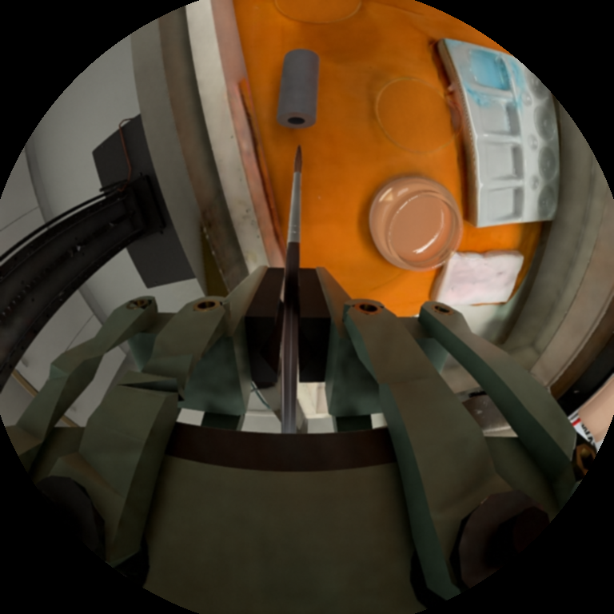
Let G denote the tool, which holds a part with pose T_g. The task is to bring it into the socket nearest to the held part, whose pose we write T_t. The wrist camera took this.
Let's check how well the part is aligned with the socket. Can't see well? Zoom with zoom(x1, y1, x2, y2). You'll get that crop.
zoom(240, 90, 360, 210)
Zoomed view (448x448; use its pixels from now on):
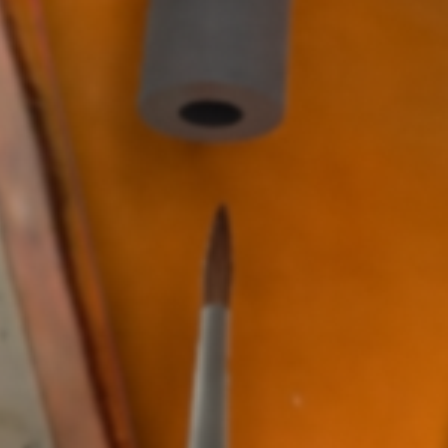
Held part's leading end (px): [222, 203]
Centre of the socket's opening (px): [210, 114]
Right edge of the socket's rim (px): [243, 115]
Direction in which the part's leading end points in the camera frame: [0.04, -0.99, -0.11]
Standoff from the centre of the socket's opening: 1.32 cm
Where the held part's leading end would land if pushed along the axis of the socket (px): [228, 125]
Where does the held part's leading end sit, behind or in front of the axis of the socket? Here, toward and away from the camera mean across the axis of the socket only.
Behind
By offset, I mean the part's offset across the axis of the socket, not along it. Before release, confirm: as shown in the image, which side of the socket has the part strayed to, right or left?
Right
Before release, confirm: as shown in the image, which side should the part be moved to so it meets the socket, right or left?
Left
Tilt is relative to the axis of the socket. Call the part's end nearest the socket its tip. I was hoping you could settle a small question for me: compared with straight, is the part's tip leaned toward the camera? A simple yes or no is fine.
No
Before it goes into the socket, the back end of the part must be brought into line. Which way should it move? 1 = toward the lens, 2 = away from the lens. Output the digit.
2
